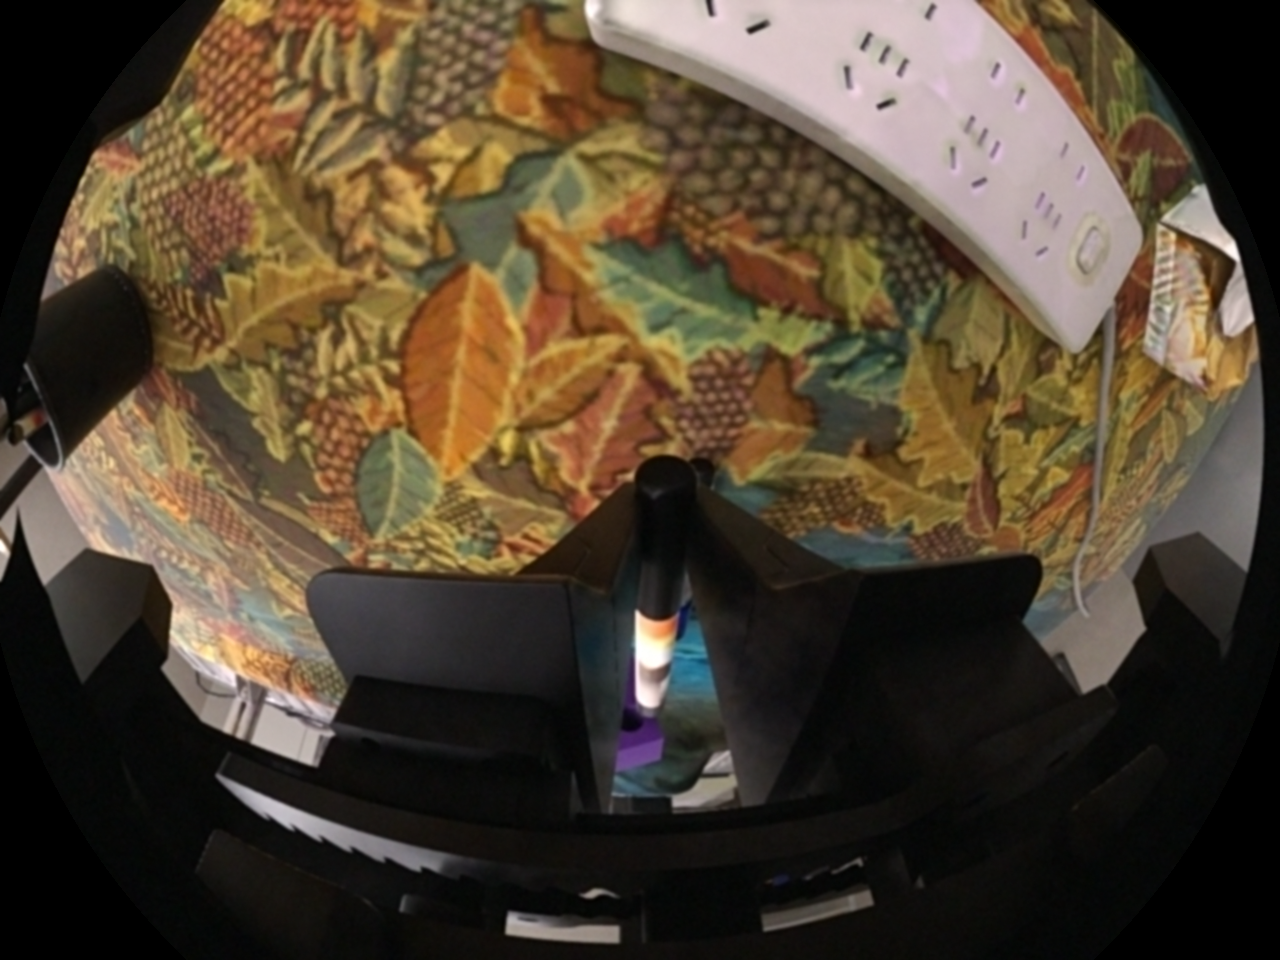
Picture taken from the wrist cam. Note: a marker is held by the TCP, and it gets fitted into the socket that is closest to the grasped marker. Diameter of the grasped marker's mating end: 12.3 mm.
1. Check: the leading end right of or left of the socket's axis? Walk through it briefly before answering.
Leading end at [650, 706], socket at [629, 717]
Gap along the axis ≈ 1.9 mm
Pushed straight in, it lands at [650, 707]
Its miss has a component of 20.7 px right
Scale that way ≈ 2.31 px/mm
Offset = 20.7 / 2.31 = 9.0 mm
=> right

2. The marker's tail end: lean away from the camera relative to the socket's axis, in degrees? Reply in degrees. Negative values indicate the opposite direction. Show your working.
If it were straight, the marker would be seen about 21° from end-on
It's seen about 20° from end-on
Its tail end leans 21 - 20 = 1° toward the camera, so its leading end points away from the camera
=> -1

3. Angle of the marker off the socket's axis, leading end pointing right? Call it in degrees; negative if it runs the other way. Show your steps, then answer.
Leading end at [650, 706]
50 mm back along its center line: [653, 657]
If it were straight, that would be at [652, 654]
The difference has a component of 1.1 px right
At about 2.92 px/mm, that's 1.1 / 2.92 = 0.4 mm
Its tail end leans asin(0.4 / 50) = 0° that way
=> 0

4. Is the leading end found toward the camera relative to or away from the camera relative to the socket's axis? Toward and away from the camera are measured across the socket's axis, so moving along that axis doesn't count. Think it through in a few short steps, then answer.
Leading end at [650, 706], socket at [629, 717]
Gap along the axis ≈ 1.9 mm
Pushed straight in, it lands at [650, 707]
Its miss has a component of 10.2 px away from the camera
Scale that way ≈ 2.07 px/mm
Offset = 10.2 / 2.07 = 4.9 mm
=> away

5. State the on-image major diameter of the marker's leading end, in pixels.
27

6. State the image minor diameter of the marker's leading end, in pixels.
24

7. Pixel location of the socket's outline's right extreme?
[644, 717]

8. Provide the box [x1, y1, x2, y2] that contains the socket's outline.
[614, 704, 644, 731]

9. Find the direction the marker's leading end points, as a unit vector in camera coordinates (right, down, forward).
[-0.01, 0.75, 0.66]

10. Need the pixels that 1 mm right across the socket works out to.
2.3

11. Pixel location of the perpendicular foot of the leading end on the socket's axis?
[629, 716]
